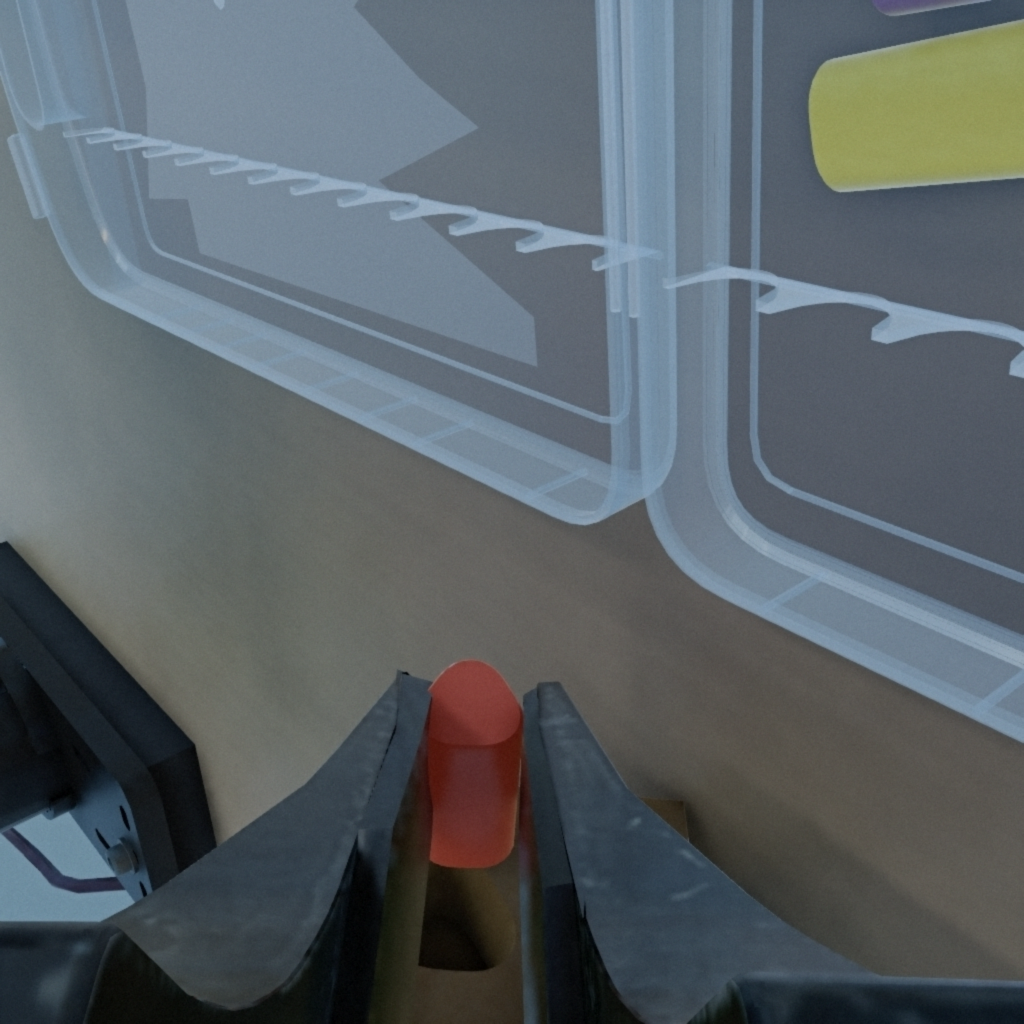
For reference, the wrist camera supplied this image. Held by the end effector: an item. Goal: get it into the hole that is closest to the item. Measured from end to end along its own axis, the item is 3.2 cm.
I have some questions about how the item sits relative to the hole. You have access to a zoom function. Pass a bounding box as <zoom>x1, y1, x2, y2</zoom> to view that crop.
<zoom>230, 580, 660, 1010</zoom>
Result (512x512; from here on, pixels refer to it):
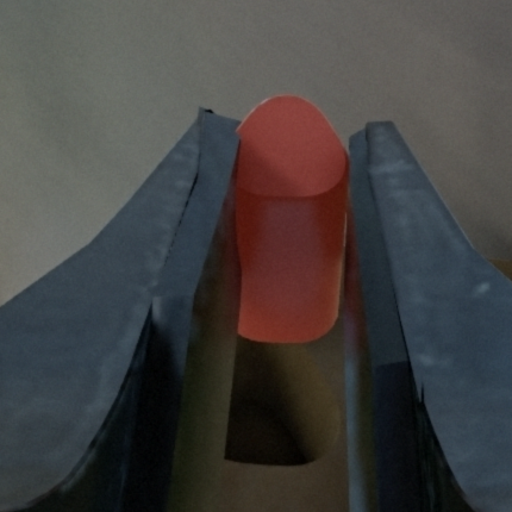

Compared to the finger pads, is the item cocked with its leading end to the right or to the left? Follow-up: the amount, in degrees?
Left, 0.1°

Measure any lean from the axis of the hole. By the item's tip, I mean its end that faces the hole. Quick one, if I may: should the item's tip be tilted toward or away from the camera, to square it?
Toward

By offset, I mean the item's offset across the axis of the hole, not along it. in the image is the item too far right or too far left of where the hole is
too far left

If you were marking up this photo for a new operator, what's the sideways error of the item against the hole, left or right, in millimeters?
Left, 0.9 mm

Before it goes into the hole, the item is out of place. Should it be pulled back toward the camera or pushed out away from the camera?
Pulled back

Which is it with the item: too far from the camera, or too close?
Too far from the camera, 3.7 mm.

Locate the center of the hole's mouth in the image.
(265, 400)

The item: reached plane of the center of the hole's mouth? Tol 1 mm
No

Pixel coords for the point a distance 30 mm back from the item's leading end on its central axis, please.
(285, 161)

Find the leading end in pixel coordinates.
(281, 296)

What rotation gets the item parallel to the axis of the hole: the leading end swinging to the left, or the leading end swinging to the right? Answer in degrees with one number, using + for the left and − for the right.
4.9

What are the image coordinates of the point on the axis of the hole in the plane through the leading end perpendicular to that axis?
(283, 326)

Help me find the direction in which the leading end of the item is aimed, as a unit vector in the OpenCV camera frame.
[-0.04, 0.64, 0.77]

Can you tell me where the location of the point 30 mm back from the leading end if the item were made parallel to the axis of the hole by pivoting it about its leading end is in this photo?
(319, 130)

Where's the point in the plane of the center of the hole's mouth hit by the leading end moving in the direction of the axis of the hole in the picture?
(264, 371)

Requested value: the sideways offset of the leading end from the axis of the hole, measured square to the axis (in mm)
3.8 mm
